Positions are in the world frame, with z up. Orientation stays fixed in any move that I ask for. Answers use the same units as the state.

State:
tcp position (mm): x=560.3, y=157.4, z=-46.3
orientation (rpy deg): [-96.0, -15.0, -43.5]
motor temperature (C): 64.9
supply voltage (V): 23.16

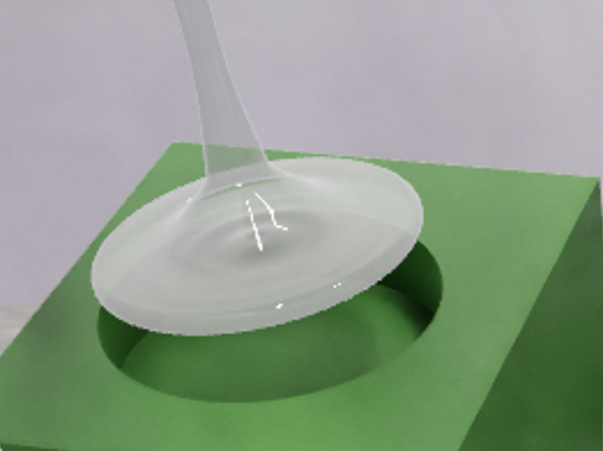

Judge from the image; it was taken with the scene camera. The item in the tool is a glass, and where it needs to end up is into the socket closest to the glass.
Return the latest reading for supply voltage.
23.16 V
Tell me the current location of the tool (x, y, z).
x=560.3, y=157.4, z=-46.3
